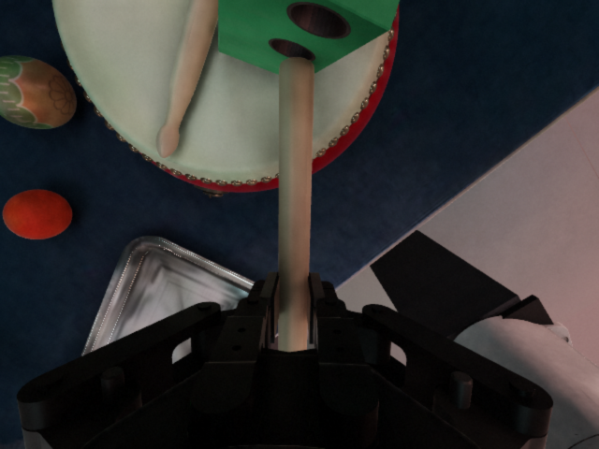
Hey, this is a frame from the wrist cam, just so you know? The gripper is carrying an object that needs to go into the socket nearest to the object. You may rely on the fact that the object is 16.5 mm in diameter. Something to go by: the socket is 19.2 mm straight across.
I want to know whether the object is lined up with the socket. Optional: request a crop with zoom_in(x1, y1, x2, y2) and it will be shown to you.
zoom_in(230, 10, 380, 160)
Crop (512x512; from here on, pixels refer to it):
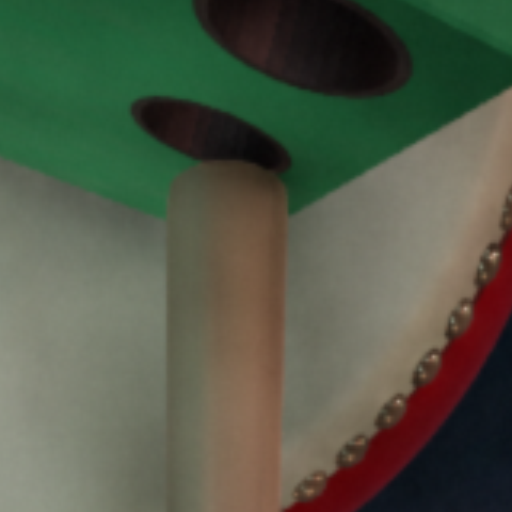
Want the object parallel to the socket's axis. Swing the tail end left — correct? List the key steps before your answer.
Leading end at (227, 173)
30 mm back along its center line: (224, 405)
If it were straight, that would be at (170, 398)
The difference has a component of 53.6 px right
At about 7.08 px/mm, that's 53.6 / 7.08 = 7.6 mm
Its tail end leans asin(7.6 / 30) = 15° that way, so its leading end points left
Answer: Yes
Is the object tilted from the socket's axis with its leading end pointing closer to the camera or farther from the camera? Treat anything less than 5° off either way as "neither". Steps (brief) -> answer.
If it were straight, the object would be seen about 75° from end-on
It's seen about 72° from end-on
Its tail end leans 75 - 72 = 3° closer to the camera, so its leading end points farther from the camera
Answer: neither
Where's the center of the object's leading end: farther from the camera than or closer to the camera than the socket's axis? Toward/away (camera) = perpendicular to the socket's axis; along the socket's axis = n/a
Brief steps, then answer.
Leading end at (227, 173), socket at (211, 138)
Gap along the axis ≈ 2.4 mm
Pushed straight in, it lands at (232, 154)
Its miss has a component of 7.7 px farther from the camera
Scale that way ≈ 2.45 px/mm
Offset = 7.7 / 2.45 = 3.1 mm
Answer: Farther
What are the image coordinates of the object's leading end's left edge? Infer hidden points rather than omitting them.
(172, 170)
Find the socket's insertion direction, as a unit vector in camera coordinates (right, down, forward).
[0.27, -0.93, -0.24]
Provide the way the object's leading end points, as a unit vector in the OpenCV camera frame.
[0.02, -0.98, -0.21]
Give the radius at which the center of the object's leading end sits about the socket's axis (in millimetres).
4.5
